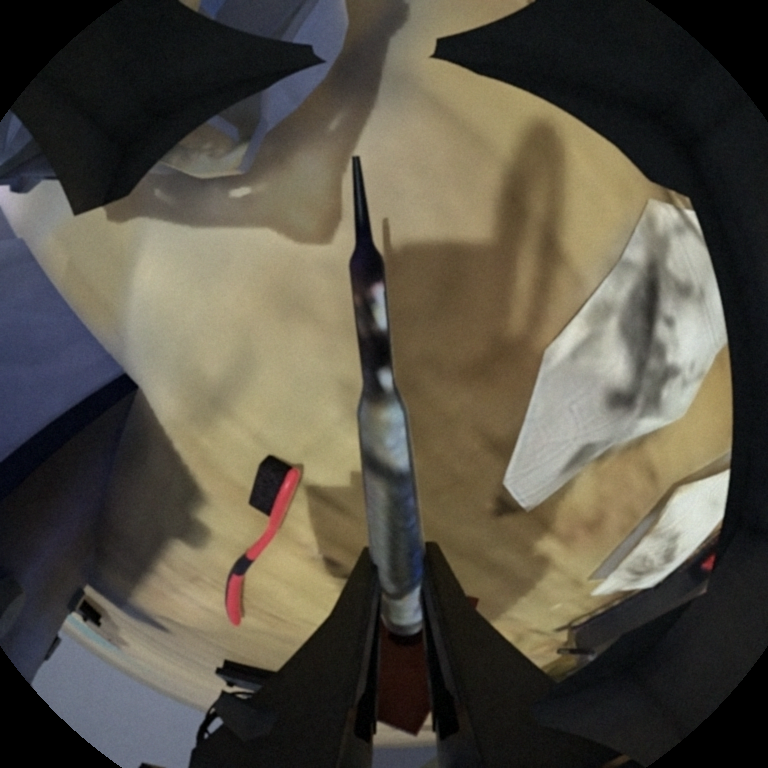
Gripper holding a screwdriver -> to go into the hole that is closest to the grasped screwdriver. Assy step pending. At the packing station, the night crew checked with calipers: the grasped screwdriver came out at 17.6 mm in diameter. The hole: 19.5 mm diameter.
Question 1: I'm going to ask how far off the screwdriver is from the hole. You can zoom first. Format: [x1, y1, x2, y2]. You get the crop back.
[300, 490, 500, 690]
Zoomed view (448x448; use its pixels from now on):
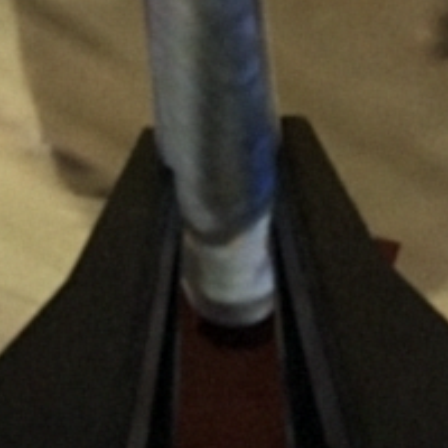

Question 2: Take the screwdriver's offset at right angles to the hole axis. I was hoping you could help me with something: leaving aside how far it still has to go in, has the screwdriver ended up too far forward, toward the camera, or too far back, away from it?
forward

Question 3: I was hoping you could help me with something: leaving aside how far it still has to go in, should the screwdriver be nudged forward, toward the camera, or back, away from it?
back
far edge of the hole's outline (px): (235, 269)
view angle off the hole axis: 23.0 degrees
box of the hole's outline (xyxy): [192, 269, 288, 349]
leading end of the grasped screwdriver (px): (234, 285)
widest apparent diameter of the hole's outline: 96 px
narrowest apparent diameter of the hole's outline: 80 px
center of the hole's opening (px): (240, 308)
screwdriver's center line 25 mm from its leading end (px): (227, 220)
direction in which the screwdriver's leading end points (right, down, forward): [0.09, 0.91, 0.39]
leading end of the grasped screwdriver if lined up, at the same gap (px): (235, 264)
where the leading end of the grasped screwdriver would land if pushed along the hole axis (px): (239, 327)

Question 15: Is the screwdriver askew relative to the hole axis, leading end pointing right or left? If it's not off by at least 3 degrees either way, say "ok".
ok
